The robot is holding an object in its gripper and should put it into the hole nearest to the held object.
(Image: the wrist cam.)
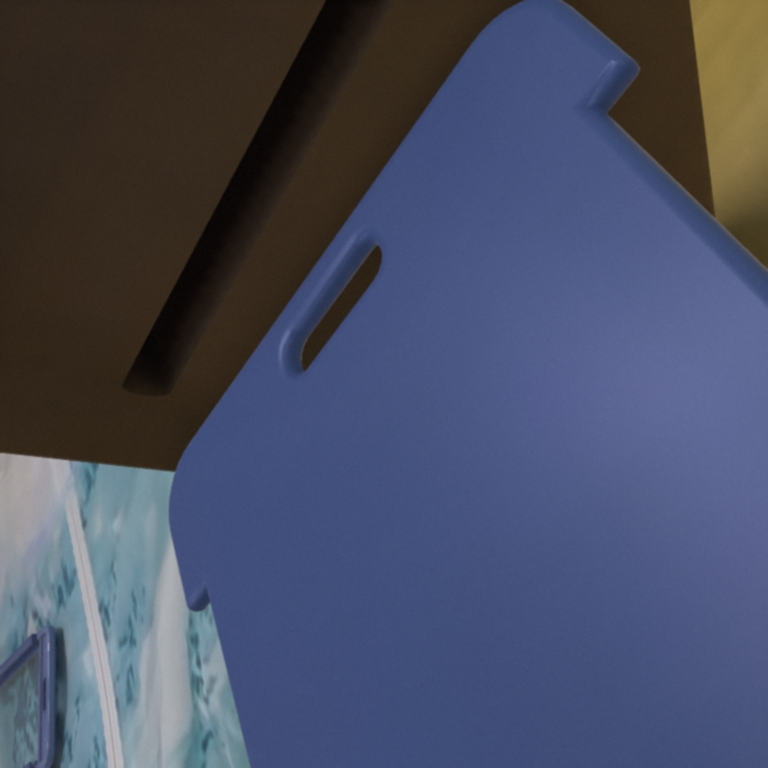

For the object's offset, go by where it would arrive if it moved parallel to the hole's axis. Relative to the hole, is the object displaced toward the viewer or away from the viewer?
Toward the viewer
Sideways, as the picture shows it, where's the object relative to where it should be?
Too far right
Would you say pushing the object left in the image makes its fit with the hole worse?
No
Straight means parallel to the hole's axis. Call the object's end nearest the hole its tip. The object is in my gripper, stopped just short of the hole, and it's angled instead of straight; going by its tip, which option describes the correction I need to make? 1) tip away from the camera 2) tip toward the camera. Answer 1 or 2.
2
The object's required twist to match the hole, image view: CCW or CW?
CCW
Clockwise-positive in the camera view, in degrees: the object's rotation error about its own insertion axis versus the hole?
4°
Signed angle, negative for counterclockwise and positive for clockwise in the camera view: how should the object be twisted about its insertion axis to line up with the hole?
-4°
